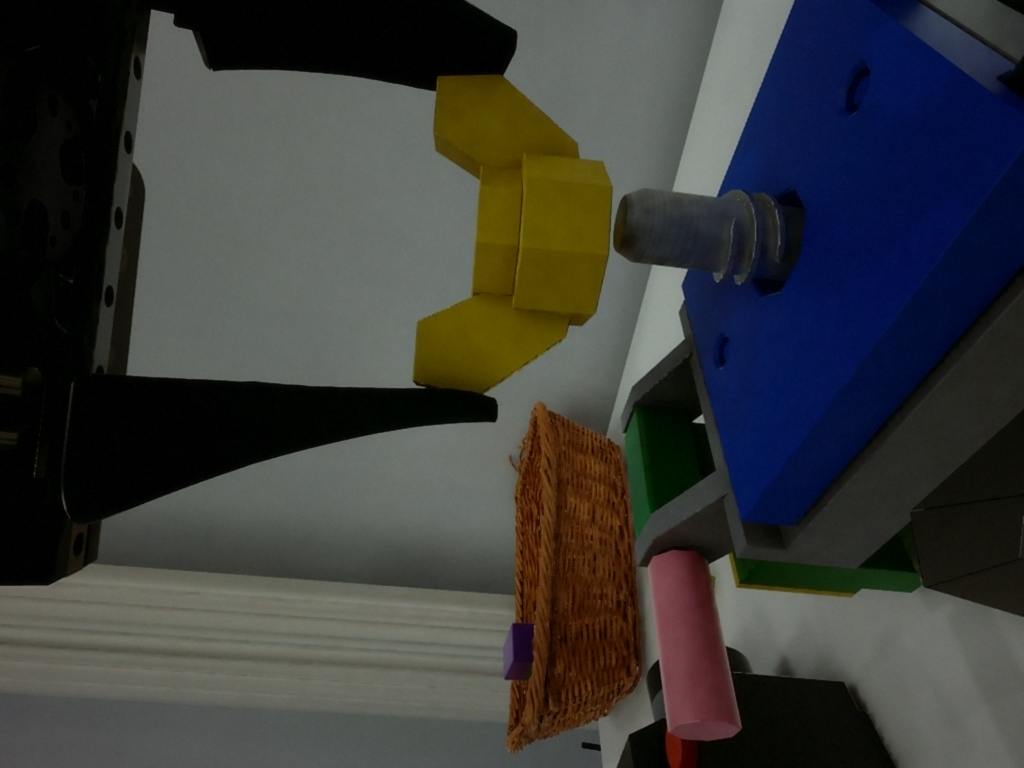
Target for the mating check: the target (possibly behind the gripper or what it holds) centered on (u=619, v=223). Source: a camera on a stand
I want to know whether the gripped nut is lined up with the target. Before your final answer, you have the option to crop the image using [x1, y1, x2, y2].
[390, 100, 680, 390]
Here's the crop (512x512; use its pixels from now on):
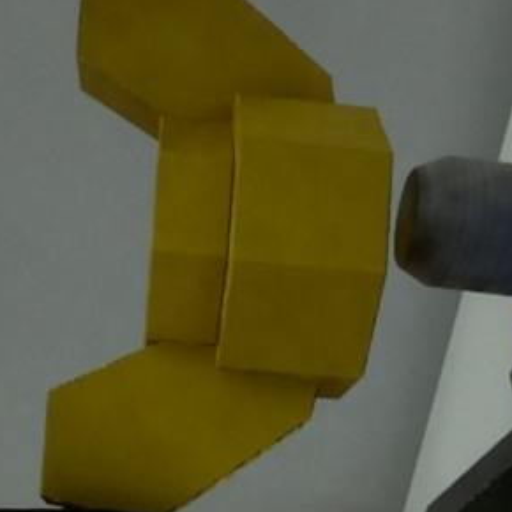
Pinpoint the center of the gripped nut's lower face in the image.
(361,260)
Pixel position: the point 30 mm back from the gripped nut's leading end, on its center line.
(127,238)
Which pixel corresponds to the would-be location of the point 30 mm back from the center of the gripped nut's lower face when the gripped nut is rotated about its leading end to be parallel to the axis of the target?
(128,231)
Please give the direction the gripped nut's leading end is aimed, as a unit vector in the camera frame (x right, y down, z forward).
[0.99, 0.07, 0.07]
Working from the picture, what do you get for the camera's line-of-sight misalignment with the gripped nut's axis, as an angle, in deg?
79°
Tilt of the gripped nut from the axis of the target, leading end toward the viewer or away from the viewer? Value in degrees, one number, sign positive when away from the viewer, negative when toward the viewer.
1
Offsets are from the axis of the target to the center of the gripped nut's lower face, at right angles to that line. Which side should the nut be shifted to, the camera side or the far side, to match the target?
The camera side, 3.3 mm.
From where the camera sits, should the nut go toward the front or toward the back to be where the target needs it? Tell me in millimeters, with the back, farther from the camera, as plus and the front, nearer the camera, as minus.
-3.3 mm
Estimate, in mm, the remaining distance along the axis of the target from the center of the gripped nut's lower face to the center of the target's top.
4.1 mm
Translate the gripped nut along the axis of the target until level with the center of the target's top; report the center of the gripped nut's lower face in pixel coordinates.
(392,263)
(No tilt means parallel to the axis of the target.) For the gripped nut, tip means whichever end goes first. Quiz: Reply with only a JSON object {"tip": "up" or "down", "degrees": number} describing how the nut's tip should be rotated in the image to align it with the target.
{"tip": "down", "degrees": 2}
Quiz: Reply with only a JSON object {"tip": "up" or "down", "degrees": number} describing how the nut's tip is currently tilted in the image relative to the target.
{"tip": "up", "degrees": 2}
